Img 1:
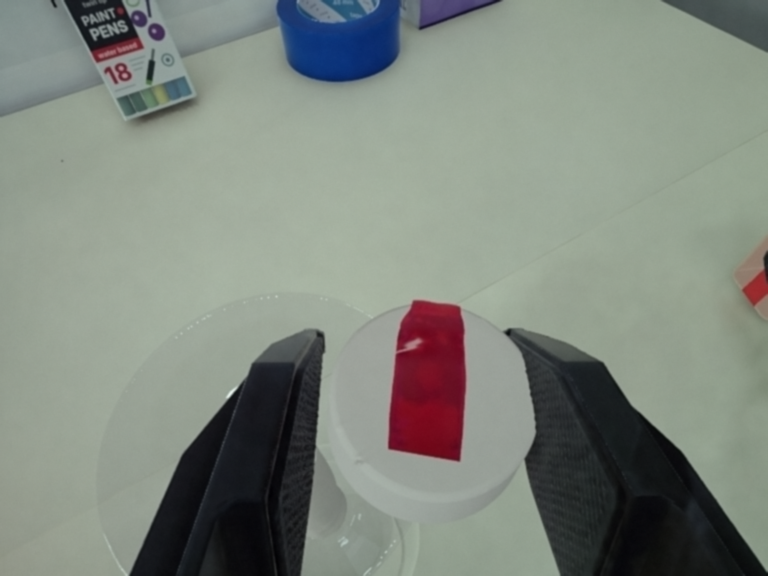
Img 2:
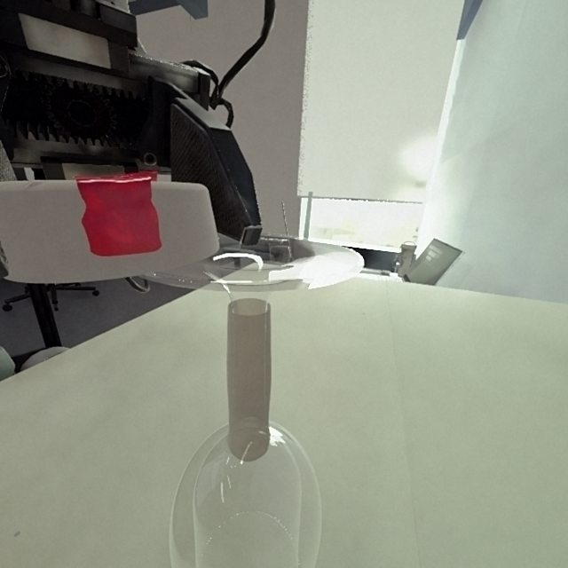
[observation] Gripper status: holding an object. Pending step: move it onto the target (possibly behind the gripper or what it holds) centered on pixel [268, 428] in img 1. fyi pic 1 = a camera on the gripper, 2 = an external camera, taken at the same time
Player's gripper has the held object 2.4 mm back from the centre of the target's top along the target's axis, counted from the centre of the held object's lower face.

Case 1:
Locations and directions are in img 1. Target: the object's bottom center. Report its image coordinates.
(426, 416)
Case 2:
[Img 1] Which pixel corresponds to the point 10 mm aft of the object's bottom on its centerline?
(431, 398)
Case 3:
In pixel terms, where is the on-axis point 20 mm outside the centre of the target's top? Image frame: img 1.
(242, 389)
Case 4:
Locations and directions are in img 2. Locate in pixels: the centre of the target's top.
(249, 251)
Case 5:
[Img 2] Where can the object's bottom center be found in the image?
(129, 253)
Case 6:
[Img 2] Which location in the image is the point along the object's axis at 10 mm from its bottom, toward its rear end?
(118, 208)
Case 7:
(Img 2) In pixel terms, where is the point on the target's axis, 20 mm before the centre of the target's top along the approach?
(250, 182)
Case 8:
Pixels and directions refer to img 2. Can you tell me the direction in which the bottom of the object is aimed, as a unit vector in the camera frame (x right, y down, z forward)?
[0.01, 0.94, 0.34]
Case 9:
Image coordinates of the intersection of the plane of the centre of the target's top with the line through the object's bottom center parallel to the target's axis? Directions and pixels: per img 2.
(130, 263)
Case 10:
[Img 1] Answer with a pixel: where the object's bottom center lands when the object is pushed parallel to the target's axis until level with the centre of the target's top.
(426, 420)
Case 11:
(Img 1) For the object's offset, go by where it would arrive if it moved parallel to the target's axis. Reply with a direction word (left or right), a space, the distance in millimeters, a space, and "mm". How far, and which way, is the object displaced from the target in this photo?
right 31.8 mm
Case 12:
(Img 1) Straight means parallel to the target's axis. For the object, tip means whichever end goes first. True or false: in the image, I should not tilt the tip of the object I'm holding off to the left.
True
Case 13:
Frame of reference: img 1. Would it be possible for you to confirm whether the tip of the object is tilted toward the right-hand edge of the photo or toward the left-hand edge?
It is tilted toward the left-hand edge.
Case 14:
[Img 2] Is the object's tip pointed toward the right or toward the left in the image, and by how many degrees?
Toward the right, 4°
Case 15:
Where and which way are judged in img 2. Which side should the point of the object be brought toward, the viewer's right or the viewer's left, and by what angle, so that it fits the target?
The viewer's left, 4°
